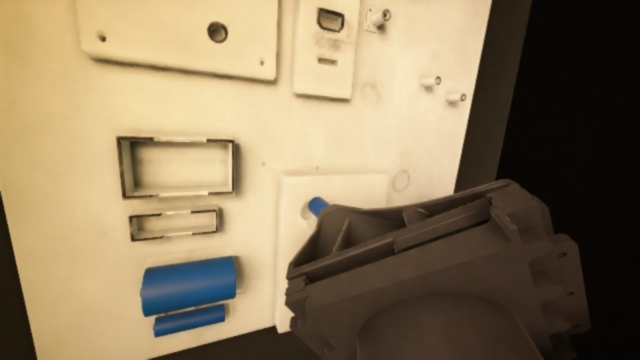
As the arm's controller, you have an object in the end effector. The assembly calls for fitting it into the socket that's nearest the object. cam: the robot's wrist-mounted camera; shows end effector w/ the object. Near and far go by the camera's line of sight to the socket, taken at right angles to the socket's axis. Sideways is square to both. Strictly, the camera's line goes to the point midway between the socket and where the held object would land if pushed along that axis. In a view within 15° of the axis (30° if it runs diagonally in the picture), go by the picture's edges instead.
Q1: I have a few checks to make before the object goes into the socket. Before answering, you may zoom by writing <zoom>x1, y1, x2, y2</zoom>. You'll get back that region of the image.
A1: <zoom>260, 150, 360, 250</zoom>
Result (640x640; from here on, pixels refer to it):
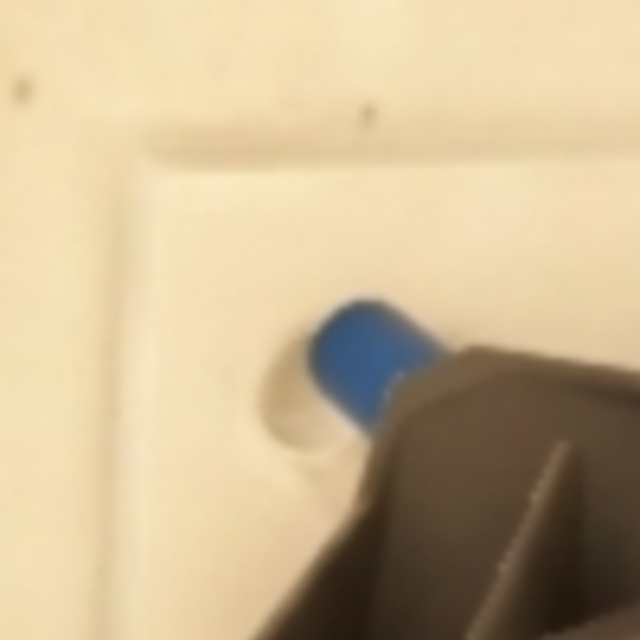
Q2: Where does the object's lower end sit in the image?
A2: (362, 353)
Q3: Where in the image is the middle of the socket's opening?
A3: (320, 392)
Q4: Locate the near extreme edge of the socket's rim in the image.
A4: (277, 355)
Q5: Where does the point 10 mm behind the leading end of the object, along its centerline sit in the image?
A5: (391, 377)
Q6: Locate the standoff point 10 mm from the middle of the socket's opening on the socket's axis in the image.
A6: (348, 419)
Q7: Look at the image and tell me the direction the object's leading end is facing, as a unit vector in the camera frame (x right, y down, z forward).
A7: [-0.39, -0.23, 0.89]
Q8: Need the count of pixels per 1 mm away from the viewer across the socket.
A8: 6.4
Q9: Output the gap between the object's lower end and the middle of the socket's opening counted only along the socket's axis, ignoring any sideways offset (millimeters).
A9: 1.6 mm
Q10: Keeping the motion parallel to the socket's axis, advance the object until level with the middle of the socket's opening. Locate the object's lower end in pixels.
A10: (357, 349)
